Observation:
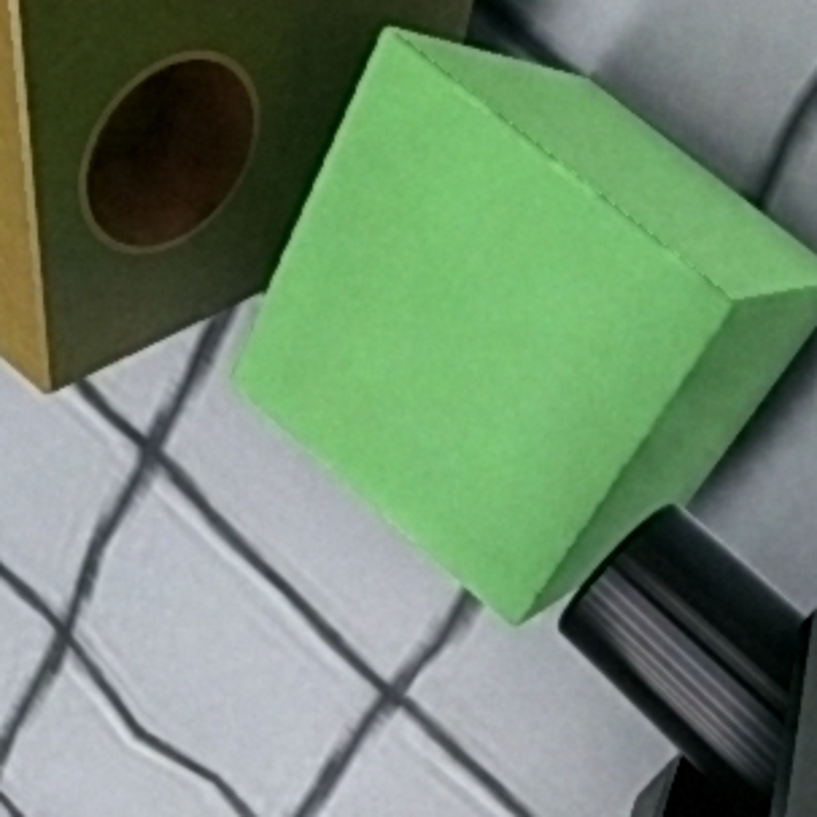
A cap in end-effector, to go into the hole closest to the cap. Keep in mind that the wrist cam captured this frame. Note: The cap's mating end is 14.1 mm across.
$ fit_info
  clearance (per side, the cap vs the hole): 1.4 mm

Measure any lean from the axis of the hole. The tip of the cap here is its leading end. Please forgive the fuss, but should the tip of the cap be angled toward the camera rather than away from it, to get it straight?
No
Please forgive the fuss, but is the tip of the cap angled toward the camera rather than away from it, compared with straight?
Yes
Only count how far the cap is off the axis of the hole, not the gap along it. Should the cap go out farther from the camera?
No
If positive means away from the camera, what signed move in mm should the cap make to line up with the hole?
-1.1 mm
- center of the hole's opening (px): (174, 157)
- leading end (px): (613, 563)
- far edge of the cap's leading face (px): (622, 569)
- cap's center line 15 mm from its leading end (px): (756, 695)
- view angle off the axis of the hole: 53°
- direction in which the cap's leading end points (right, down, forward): [-0.73, -0.68, 0.09]
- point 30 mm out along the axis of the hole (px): (445, 375)
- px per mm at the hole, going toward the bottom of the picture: 12.1
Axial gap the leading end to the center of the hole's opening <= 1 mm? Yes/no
no
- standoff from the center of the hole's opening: 49.9 mm
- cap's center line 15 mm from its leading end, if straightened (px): (764, 686)
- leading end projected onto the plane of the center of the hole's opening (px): (158, 193)
